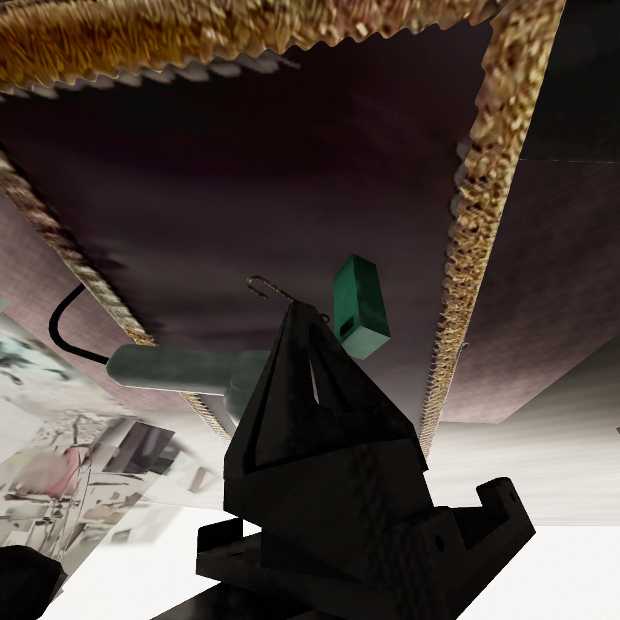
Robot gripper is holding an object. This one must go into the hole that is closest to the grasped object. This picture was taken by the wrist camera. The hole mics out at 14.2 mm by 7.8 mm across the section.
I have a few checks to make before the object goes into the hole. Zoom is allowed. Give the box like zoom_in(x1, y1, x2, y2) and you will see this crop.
zoom_in(290, 270, 390, 370)
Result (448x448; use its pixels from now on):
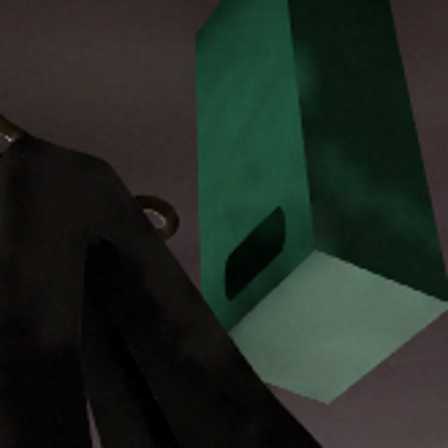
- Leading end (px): [172, 236]
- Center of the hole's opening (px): [254, 253]
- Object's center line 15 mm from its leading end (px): [77, 177]
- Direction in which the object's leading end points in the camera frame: [0.80, 0.50, 0.35]
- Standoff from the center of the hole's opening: 11 mm
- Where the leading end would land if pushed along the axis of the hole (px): [242, 263]
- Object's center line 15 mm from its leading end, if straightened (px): [66, 195]
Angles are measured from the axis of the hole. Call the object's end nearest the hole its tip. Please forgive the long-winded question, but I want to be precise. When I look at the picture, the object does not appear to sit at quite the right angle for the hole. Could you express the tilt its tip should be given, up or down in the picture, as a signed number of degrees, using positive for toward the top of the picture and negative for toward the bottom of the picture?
+10°
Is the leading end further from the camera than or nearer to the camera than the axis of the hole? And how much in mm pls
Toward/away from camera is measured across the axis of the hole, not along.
2 mm further
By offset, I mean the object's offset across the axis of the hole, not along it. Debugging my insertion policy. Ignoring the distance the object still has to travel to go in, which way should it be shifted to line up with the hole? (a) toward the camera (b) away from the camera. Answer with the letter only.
a
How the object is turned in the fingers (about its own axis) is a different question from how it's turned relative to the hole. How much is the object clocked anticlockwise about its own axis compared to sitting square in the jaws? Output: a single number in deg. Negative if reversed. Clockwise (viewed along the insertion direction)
-1
